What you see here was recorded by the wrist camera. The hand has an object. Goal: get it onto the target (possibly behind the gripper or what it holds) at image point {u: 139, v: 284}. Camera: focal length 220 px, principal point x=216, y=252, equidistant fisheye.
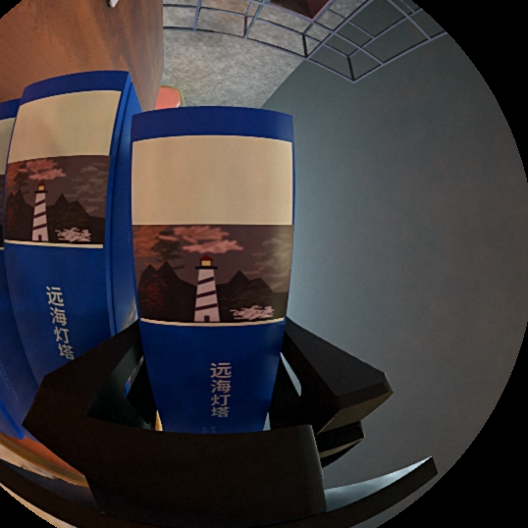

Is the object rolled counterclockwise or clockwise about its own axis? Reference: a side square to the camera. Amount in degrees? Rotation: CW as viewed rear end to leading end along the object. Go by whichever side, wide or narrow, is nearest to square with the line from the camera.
Counterclockwise, 29 deg
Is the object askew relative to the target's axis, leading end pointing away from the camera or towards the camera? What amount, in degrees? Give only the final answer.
Away, 11 deg
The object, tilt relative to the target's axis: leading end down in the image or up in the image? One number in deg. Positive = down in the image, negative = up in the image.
1
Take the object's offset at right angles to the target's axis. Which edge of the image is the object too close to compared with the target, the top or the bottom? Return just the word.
bottom
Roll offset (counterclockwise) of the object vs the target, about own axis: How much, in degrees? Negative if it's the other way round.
1
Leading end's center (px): x=177, y=318
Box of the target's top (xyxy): [129, 69, 158, 462]
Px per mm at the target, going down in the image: 1.4
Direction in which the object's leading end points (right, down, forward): [-1.00, 0.00, -0.02]
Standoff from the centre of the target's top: 28.3 mm
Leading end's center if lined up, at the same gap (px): x=178, y=286
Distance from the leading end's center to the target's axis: 22.5 mm
